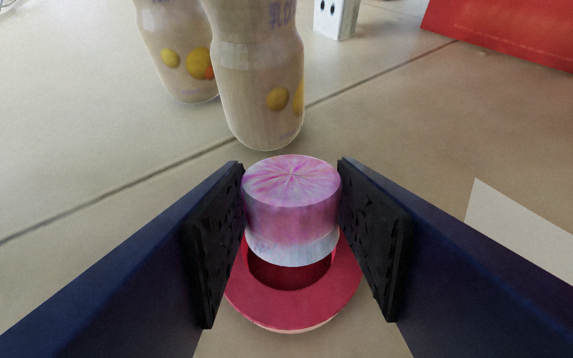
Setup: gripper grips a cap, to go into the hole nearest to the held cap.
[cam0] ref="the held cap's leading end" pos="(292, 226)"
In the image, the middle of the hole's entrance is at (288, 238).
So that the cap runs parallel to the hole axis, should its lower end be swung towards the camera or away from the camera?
Away

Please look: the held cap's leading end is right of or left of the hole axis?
Right

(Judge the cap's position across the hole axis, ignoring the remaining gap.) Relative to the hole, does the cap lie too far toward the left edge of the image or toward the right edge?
It lies too far toward the right edge.

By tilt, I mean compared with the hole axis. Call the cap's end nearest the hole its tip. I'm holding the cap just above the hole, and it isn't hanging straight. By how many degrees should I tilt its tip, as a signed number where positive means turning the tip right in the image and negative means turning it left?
2°

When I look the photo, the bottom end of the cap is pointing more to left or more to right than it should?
left

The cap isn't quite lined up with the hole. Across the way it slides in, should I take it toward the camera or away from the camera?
toward

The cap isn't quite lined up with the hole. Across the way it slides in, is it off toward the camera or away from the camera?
away

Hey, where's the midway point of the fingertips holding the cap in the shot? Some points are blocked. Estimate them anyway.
(290, 190)

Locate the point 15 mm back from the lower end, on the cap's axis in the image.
(291, 197)

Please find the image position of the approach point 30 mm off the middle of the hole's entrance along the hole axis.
(285, 202)

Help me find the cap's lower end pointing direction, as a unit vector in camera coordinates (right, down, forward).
[0.02, 0.84, 0.54]

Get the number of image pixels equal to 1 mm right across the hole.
2.3

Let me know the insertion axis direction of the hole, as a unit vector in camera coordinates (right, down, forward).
[0.04, 0.62, 0.78]

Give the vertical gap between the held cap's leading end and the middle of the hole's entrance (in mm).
9

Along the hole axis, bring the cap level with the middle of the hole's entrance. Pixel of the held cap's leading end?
(292, 234)

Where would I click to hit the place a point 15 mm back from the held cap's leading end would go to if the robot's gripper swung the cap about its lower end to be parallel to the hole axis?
(291, 207)
